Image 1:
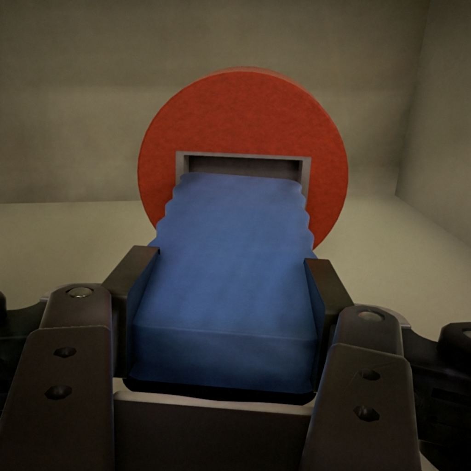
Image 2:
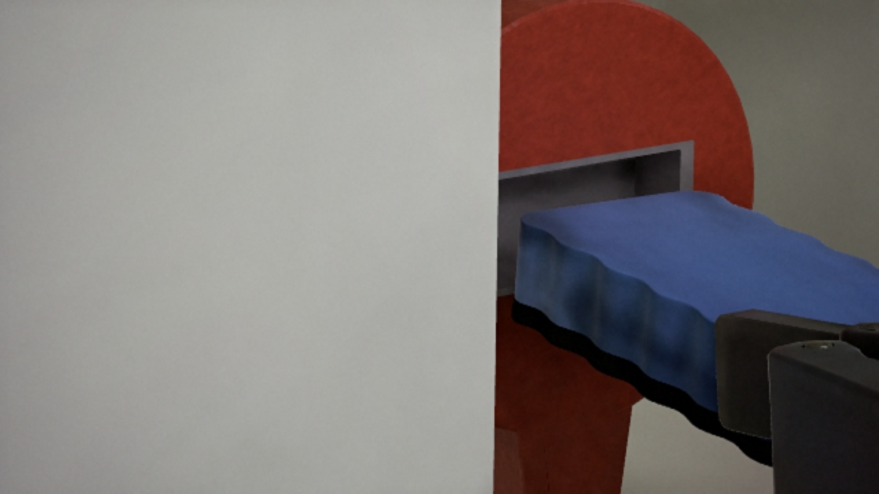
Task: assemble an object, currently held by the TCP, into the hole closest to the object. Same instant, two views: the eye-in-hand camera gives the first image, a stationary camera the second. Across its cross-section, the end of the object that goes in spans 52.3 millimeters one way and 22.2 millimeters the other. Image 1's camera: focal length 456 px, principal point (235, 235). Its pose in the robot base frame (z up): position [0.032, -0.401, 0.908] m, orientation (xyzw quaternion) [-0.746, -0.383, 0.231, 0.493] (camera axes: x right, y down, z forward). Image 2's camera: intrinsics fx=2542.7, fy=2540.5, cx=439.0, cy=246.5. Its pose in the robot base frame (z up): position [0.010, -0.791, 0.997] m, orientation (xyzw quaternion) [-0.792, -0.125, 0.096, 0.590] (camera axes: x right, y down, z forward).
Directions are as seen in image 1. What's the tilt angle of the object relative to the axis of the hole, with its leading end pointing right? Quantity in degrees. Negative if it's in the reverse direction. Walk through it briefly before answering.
Leading end at (238, 198)
50 mm back along its center line: (232, 253)
If it were straight, that would be at (231, 245)
The difference has a component of 1.6 px right
At about 2.85 px/mm, that's 1.6 / 2.85 = 0.6 mm
Its tail end leans asin(0.6 / 50) = 1° that way, so its leading end points left
=> -1

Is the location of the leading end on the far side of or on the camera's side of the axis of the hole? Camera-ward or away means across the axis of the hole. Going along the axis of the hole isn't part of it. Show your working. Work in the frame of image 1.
Image 1: leading end at (238, 198), hole at (241, 183)
Image 2: leading end at (600, 249), hole at (579, 220)
Let g be the gap along the axis, d the offset away from image 1's camera, and s the offset to the right in image 1
s ≈ -0.3 mm
In image 1 it looks 6.7 mm out along the axis: 0.3 g + 0.95 d = 6.7
In image 2 it looks 6.5 mm out along the axis: 0.62 g + 0.28 d + 0.73 s = 6.5
Solving: g = 8.9 mm, d = 4.2 mm
=> Far side

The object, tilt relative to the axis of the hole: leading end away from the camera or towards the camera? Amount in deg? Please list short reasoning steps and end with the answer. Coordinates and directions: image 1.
Leading end at (238, 198)
50 mm back along its center line: (232, 253)
If it were straight, that would be at (231, 245)
The difference has a component of 7.5 px away from the camera
At about 2.57 px/mm, that's 7.5 / 2.57 = 2.9 mm
Its tail end leans asin(2.9 / 50) = 3° that way, so its leading end points towards the camera
=> 3 deg towards

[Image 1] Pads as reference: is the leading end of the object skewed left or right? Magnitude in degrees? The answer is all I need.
1 deg right

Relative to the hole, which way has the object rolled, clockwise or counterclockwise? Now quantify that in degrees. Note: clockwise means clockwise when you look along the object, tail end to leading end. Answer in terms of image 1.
2 deg clockwise

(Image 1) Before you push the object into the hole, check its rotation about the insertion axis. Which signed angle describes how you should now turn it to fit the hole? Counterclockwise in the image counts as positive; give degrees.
+2°

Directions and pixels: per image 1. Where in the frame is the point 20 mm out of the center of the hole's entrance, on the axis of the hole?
(239, 197)

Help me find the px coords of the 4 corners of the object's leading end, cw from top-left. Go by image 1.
(189, 170), (291, 178), (286, 224), (188, 216)

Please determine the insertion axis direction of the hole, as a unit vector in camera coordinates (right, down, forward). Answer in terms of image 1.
[0.05, -0.41, 0.91]

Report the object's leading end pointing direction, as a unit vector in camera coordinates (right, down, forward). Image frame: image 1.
[0.05, -0.46, 0.89]

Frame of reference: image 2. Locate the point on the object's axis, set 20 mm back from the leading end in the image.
(655, 277)

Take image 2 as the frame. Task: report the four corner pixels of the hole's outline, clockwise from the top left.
(474, 183), (680, 149), (678, 254), (474, 294)

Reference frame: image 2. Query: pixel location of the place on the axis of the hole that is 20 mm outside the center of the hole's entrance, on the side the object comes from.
(633, 242)

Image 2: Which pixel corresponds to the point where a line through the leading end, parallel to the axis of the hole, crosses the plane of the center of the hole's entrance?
(576, 239)

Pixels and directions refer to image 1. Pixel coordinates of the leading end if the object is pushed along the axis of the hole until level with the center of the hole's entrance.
(239, 191)

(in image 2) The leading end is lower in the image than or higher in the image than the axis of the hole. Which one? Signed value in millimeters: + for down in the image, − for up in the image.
4.0
